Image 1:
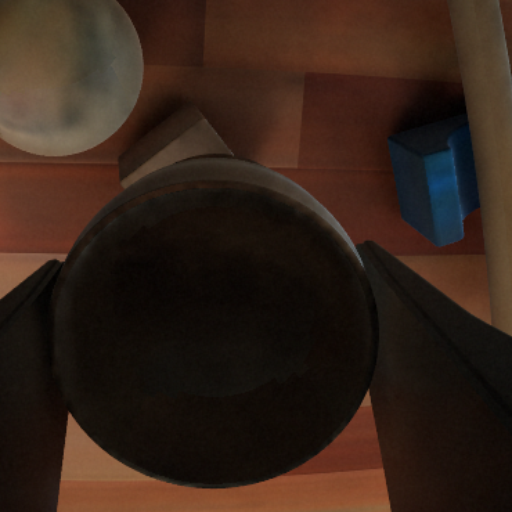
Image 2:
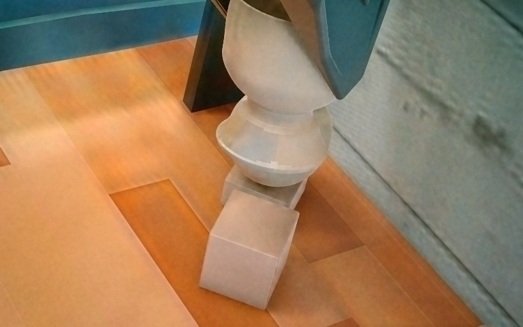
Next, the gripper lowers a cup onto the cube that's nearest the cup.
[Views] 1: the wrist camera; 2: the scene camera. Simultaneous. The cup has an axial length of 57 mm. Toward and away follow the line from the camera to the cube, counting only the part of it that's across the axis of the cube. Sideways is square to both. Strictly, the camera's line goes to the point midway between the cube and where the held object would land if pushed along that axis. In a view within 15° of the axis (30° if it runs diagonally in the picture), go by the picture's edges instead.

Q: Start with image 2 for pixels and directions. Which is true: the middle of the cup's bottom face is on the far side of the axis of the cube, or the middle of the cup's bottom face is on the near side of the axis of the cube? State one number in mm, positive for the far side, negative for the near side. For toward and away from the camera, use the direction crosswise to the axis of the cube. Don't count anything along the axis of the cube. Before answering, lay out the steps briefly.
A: Image 2: leading end at (271, 146), cube at (255, 222)
Image 1: leading end at (216, 248), cube at (194, 192)
Let g be the gap along the axis, d the offset away from image 2's camera, and s the offset to the right in image 2
s ≈ -1.0 mm
In image 2 it looks 28.1 mm out along the axis: 0.74 g + 0.67 d = 28.1
In image 1 it looks 13.0 mm out along the axis: 0.3 g - 0.88 d - 0.38 s = 13.0
Solving: g = 38.9 mm, d = -1.1 mm
Final answer: -1.1
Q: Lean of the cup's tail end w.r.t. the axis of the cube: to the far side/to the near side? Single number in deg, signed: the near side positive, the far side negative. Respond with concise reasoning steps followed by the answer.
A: If it were straight, the cup would be seen about 52° from end-on
It's seen about 63° from end-on
Its tail end leans 63 - 52 = 11° to the far side, so its leading end points to the near side
Final answer: -11
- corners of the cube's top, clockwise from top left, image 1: (118, 181), (204, 116), (268, 202), (184, 263)
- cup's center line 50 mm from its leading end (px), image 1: (212, 329)
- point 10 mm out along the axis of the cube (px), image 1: (199, 202)
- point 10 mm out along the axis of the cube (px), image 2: (260, 203)
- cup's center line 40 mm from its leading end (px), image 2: (292, 46)
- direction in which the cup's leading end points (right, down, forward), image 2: [-0.18, 0.86, 0.47]
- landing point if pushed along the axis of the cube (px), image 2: (252, 223)
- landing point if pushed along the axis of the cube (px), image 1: (194, 197)
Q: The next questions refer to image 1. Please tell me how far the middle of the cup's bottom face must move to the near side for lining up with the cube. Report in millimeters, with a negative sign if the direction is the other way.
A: 1.4
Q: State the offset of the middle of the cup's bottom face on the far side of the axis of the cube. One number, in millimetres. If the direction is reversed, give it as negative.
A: 1.4
